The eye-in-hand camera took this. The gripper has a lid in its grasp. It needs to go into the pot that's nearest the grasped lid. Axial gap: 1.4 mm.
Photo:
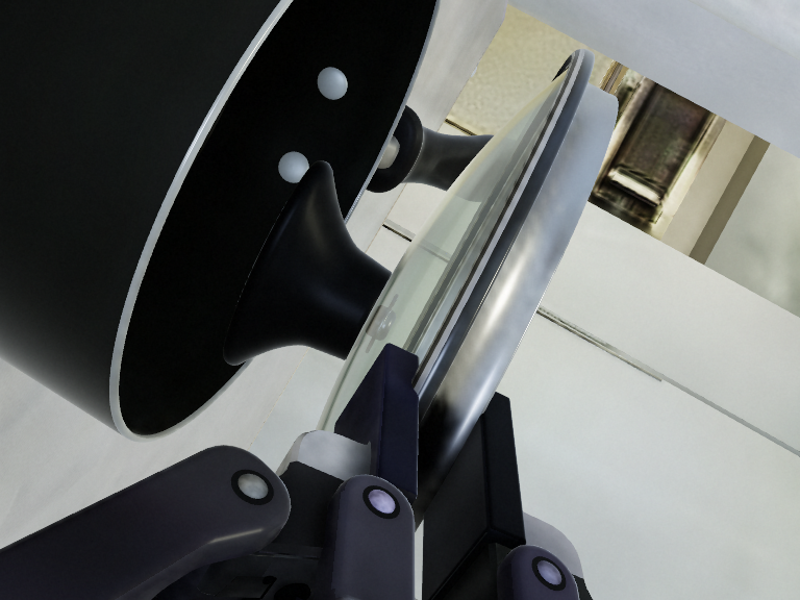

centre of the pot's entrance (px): [304, 185]
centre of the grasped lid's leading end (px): [261, 259]
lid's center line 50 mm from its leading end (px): [424, 346]
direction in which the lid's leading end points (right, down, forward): [-0.88, -0.47, 0.00]
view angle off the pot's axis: 75°
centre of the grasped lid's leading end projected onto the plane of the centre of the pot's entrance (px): [256, 256]
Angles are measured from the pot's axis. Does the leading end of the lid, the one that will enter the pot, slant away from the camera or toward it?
toward
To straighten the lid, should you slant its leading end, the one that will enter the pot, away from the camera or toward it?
away
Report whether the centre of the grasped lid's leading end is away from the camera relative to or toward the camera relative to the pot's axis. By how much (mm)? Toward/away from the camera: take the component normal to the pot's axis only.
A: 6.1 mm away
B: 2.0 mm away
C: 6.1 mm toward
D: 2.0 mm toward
C
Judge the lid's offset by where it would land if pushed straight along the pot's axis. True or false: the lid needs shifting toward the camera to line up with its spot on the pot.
False
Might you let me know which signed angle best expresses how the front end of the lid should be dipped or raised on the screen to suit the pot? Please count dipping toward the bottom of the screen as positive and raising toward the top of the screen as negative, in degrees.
-2°
